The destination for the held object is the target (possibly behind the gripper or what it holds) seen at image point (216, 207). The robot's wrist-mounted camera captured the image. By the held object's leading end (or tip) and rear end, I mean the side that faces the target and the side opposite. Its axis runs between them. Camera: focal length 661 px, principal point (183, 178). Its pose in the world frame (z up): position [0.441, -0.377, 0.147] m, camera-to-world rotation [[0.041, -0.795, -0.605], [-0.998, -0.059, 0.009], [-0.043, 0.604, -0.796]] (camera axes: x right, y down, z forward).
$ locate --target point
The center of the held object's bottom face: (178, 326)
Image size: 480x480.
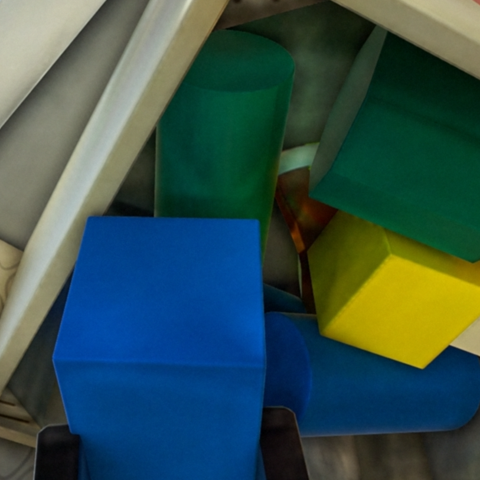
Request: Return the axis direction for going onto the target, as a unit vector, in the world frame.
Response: [0.00, 0.00, -1.00]
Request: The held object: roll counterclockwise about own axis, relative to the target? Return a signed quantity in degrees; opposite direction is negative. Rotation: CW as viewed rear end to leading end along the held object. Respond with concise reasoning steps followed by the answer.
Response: Across its leading end, its midline runs from (104, 324) to (252, 329)
Matched to the target, that would run from (104, 321) to (252, 332)
So it's rolled about 4° counterclockwise
Final answer: 4
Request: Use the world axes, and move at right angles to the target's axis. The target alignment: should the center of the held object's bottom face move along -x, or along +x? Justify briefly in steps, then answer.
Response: Move right ≈ 7.1 mm, along [0.03, -1.00, 0.00]
Move to the far side ≈ -7.1 mm, along [-1.00, -0.03, 0.00]
x: 7.1 × 0.03 + -7.1 × -1.0 = 7.3 mm
Final answer: +x
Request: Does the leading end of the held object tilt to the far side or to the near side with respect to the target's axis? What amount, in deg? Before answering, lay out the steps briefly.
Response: Leading end at (178, 326)
20 mm back along its center line: (170, 420)
If it were straight, that would be at (172, 417)
The difference has a component of 2.5 px to the far side
At about 3.35 px/mm, that's 2.5 / 3.35 = 0.7 mm
Its rear end leans asin(0.7 / 20) = 2° that way, so its leading end points to the near side
Final answer: Near side, 2°
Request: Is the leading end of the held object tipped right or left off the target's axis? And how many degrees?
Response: Right, 1°
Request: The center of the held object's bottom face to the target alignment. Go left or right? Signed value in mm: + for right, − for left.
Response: 7.1
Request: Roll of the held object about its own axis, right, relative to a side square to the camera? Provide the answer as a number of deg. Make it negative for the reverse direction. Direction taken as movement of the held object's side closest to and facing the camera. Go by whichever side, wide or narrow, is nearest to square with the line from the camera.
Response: -5
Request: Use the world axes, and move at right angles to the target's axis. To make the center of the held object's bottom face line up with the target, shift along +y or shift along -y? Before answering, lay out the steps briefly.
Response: Move right ≈ 7.1 mm, along [0.03, -1.00, 0.00]
Move to the far side ≈ -7.1 mm, along [-1.00, -0.03, 0.00]
y: 7.1 × -1.0 + -7.1 × -0.03 = -6.9 mm
Final answer: -y
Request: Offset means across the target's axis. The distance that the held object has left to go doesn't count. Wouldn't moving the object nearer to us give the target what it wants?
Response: Yes
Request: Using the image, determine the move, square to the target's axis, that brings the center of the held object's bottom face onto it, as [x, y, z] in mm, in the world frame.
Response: [7.3, -6.8, 0.0]
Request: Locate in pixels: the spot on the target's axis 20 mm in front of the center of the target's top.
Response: (215, 271)
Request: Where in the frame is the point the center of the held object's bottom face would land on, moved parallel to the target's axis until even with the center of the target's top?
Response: (184, 230)
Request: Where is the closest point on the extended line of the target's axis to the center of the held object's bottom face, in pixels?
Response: (215, 303)
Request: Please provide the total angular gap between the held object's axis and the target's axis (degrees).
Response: 2°
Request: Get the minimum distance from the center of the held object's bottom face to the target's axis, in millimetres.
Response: 10.0 mm
